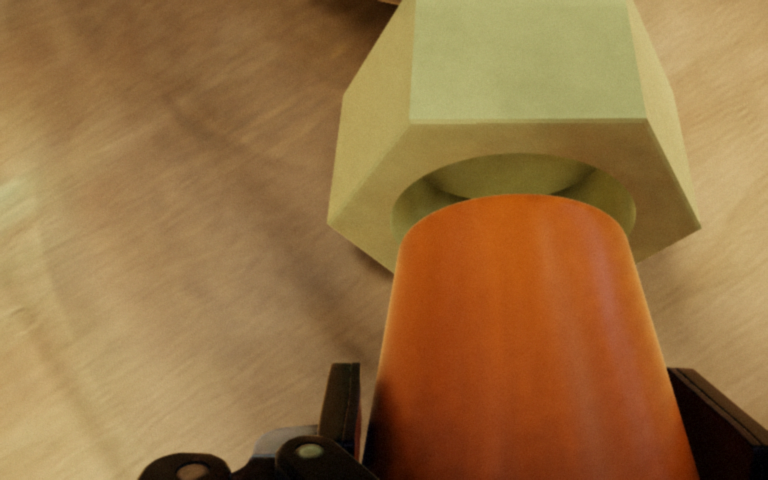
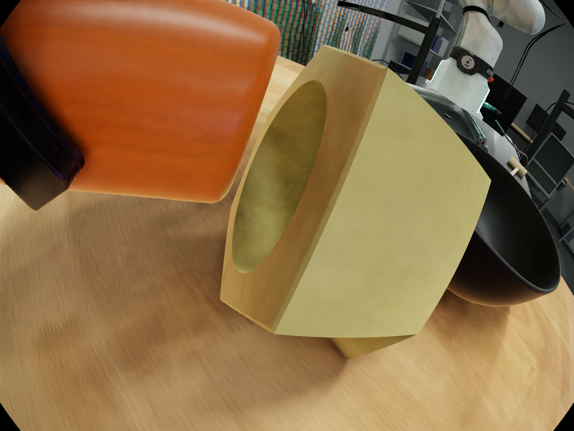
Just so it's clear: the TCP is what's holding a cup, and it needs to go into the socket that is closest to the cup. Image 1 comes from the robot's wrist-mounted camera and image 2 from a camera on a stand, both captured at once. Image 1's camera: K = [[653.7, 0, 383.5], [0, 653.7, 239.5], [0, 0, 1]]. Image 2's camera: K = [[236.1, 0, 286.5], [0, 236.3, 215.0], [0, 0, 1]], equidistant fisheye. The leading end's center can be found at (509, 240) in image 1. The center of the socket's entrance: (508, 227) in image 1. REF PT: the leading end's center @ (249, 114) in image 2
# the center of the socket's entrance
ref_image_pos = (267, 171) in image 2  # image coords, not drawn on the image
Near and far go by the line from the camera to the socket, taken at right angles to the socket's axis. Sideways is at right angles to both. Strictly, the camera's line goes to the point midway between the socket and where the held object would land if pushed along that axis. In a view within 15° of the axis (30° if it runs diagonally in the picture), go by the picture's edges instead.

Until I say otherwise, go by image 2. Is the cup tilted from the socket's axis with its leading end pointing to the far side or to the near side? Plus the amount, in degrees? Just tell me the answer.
near side, 1°

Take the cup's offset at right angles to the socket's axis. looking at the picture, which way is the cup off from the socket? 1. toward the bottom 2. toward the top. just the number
2

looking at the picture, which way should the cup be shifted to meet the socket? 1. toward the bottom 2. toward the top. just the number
1

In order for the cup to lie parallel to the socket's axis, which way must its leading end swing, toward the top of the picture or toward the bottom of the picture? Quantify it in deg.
down, 5°

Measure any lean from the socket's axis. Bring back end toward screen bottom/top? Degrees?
Toward screen top, 5°

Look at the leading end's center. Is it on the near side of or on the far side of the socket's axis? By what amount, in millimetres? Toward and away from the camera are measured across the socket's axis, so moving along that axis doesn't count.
near side, 5.3 mm

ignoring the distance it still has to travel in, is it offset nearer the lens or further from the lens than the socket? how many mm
nearer the lens, 5.3 mm

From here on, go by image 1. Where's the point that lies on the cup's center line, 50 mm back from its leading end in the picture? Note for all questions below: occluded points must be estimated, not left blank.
(519, 441)

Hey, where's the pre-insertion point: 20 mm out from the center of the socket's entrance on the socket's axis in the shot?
(511, 289)

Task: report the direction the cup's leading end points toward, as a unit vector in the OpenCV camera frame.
[0.03, -0.90, 0.43]

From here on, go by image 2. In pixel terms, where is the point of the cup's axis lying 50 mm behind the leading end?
(102, 82)

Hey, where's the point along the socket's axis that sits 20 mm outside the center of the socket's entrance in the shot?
(211, 150)

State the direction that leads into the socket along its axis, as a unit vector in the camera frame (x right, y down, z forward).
[0.87, 0.30, 0.38]

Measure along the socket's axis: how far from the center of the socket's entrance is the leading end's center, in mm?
13.7 mm

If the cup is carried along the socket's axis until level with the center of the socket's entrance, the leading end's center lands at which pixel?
(288, 132)

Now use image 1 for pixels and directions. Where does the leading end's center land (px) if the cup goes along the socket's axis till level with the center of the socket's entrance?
(507, 196)
